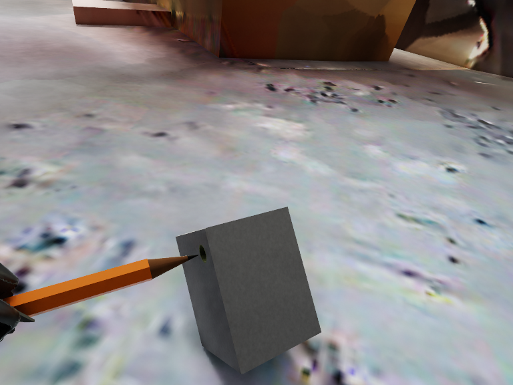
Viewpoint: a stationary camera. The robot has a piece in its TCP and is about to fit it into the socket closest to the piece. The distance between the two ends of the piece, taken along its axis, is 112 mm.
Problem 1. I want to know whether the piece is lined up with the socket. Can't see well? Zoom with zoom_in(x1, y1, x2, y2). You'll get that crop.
zoom_in(100, 190, 230, 320)
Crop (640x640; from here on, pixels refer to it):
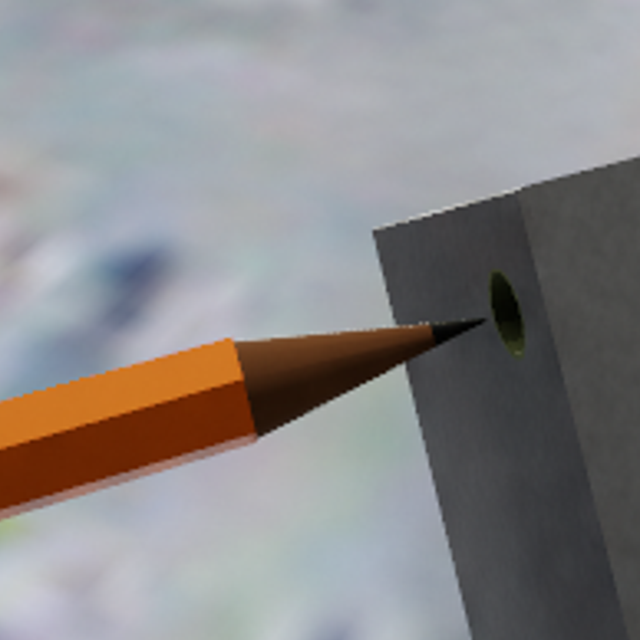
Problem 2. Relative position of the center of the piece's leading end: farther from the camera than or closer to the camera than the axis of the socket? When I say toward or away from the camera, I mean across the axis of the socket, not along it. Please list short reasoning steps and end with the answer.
Leading end at (485, 319), socket at (506, 313)
Gap along the axis ≈ 0.1 mm
Pushed straight in, it lands at (487, 319)
Its miss has a component of 19.8 px farther from the camera
Scale that way ≈ 4.3 px/mm
Offset = 19.8 / 4.3 = 4.6 mm
So: Farther
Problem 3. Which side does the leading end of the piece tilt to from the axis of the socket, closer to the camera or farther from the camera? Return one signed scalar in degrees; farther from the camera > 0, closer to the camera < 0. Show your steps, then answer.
If it were straight, the piece would be seen about 73° from end-on
It's seen about 80° from end-on
Its tail end leans 80 - 73 = 7° farther from the camera, so its leading end points closer to the camera
So: -7
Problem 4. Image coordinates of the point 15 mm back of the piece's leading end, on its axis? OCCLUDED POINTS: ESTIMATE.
(274, 381)
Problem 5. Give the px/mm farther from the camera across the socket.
4.4
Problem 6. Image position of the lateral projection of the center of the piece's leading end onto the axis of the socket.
(504, 314)
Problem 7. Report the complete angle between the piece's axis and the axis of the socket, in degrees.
7
